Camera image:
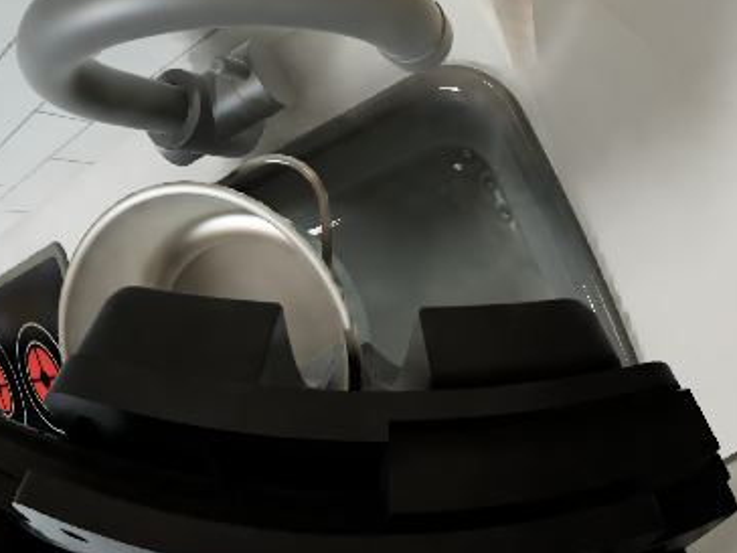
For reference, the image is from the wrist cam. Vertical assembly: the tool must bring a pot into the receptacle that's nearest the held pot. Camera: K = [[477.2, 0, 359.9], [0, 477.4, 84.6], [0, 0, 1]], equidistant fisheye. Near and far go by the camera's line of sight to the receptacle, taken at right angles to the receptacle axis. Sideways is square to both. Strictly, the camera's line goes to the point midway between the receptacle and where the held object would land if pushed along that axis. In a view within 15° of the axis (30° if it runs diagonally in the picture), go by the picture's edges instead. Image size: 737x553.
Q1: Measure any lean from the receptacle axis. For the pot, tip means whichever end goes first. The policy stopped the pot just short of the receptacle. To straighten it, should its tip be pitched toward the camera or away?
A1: Its tip should be pitched toward the camera.
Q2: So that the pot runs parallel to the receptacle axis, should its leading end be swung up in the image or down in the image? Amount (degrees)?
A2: Up, 1 degree
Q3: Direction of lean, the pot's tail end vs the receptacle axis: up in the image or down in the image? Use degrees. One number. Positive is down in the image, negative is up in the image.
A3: -1
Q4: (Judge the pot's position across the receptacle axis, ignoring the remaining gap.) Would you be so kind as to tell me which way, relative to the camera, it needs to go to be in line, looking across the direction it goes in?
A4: Toward the camera
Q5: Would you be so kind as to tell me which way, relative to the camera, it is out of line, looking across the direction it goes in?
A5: Away from the camera
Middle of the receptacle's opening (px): [317, 347]
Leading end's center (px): [245, 335]
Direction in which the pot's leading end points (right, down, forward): [0.20, 0.33, 0.92]
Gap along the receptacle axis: 20 mm
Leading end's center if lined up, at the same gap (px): [296, 360]
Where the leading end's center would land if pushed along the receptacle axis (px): [270, 324]
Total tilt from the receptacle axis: 13 degrees
